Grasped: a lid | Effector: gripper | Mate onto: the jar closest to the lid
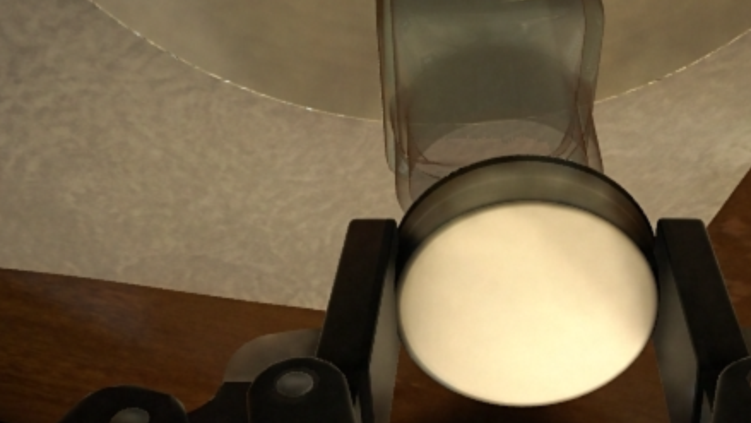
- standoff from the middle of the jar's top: 20.7 mm
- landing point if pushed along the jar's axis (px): [511, 175]
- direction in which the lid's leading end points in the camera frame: [0.00, -0.55, 0.84]
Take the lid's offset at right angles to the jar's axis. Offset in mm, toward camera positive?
2.1 mm
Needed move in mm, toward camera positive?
-2.1 mm
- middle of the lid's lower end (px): [523, 267]
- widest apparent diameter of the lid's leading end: 267 px
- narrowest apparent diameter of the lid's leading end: 214 px
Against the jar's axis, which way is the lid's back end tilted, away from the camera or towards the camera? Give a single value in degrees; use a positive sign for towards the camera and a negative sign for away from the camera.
15
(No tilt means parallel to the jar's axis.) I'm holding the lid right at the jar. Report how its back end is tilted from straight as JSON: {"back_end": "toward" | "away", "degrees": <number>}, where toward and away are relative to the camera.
{"back_end": "toward", "degrees": 15}
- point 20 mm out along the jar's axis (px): [509, 273]
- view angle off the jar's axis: 48°
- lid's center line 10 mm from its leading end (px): [525, 305]
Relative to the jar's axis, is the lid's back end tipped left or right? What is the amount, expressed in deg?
left, 2°
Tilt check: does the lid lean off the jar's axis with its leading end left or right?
right
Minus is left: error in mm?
2.3 mm
